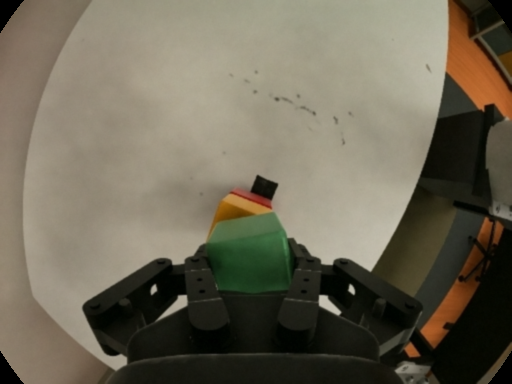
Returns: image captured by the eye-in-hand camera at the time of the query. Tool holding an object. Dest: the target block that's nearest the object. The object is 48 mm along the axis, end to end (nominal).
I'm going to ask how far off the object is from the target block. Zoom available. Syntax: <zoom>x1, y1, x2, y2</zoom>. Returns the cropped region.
<zoom>150, 140, 350, 340</zoom>
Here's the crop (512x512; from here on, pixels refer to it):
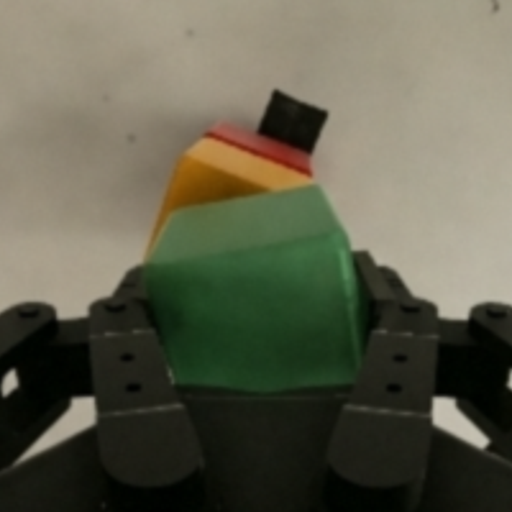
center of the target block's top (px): (223, 246)
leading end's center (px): (260, 266)
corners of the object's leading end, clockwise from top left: (170, 208), (321, 181), (343, 316), (204, 341)
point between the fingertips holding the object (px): (262, 287)
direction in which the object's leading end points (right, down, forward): [-0.03, -0.15, 0.99]
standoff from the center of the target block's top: 7.5 mm
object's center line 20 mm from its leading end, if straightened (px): (254, 292)
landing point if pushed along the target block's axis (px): (261, 258)
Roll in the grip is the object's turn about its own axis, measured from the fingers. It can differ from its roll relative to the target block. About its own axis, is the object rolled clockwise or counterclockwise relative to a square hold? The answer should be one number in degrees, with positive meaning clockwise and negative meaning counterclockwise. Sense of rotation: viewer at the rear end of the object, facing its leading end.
-11
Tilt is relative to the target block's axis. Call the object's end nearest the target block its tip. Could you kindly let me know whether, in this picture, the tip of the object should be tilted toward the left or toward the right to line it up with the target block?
The tip should be tilted toward the right.
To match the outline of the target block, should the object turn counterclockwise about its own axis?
no
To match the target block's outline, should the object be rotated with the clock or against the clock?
with
